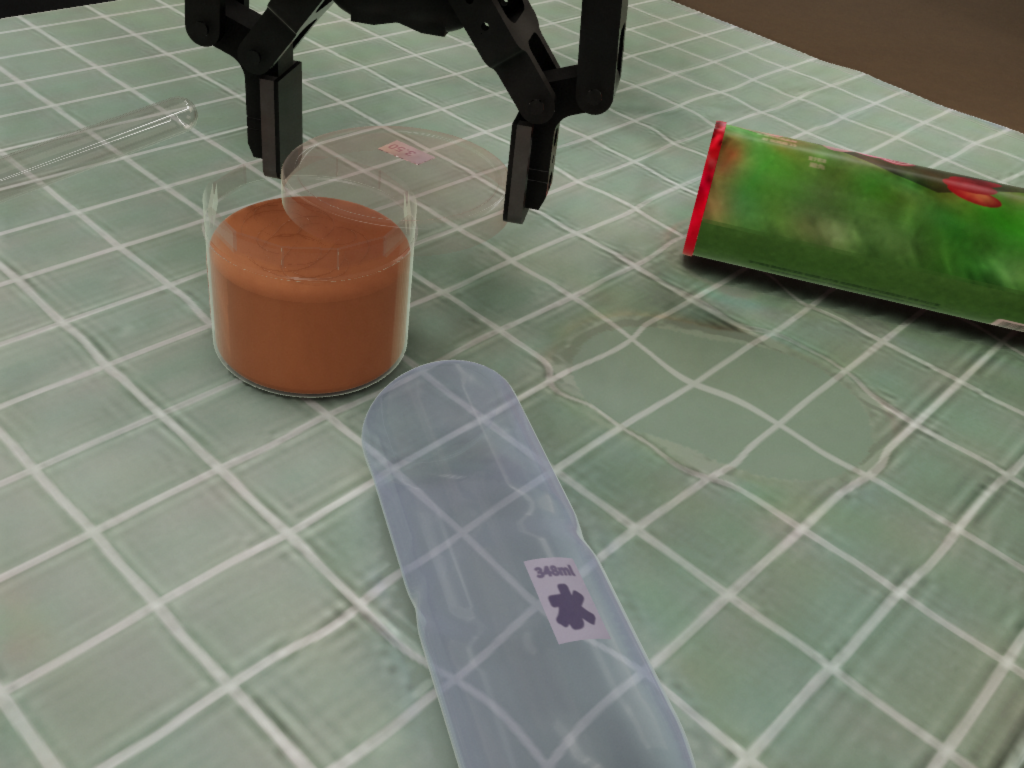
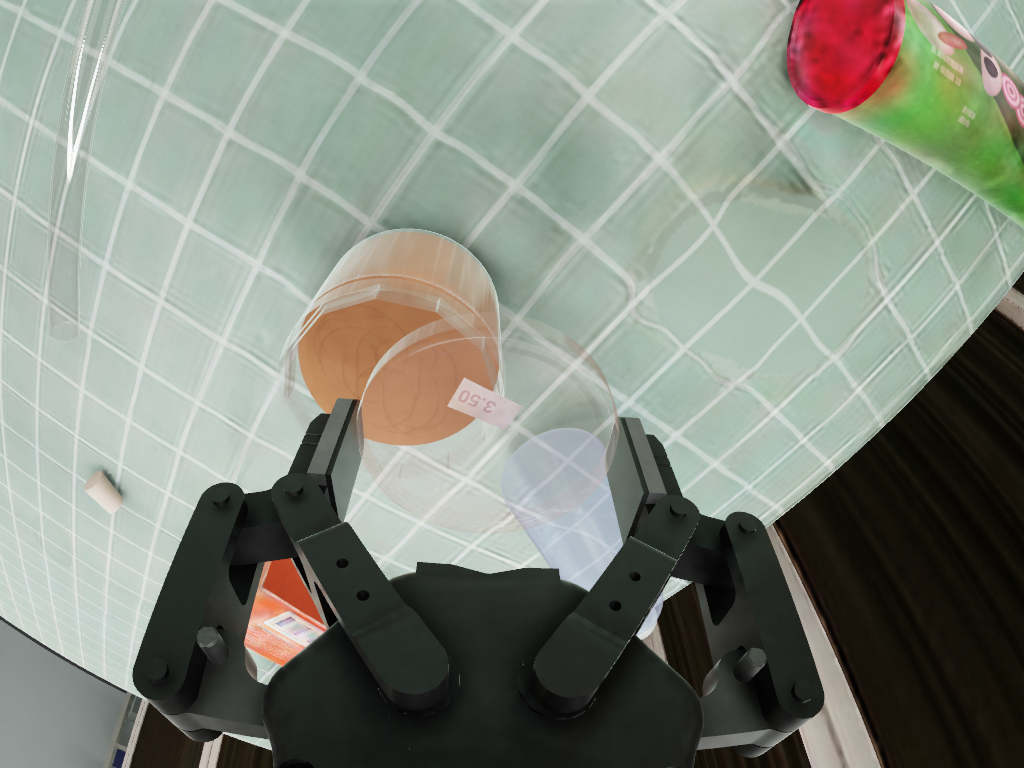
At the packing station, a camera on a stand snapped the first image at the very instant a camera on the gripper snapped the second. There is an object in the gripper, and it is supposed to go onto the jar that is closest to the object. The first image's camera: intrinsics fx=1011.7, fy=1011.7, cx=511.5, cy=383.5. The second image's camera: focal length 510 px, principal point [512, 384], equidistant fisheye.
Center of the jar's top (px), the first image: [312, 198]
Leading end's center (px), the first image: [398, 198]
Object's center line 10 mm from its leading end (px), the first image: [399, 173]
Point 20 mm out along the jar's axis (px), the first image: [312, 149]
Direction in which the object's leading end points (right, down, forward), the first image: [-0.10, 0.79, 0.60]
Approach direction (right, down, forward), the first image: [-0.12, 0.79, 0.60]
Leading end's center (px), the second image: [487, 428]
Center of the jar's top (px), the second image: [388, 398]
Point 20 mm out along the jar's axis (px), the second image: [378, 436]
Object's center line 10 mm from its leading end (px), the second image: [487, 447]
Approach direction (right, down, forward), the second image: [-0.04, -0.55, 0.83]
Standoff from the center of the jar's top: 8.9 mm
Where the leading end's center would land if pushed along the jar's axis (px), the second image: [487, 411]
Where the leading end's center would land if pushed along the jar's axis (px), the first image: [396, 220]

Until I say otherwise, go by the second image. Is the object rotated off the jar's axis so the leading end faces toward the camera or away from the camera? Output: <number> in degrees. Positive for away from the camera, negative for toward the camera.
0

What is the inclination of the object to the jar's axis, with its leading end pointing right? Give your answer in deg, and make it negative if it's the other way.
1

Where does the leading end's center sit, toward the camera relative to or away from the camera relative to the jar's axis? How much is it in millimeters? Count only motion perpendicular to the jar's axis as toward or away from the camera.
0.2 mm away
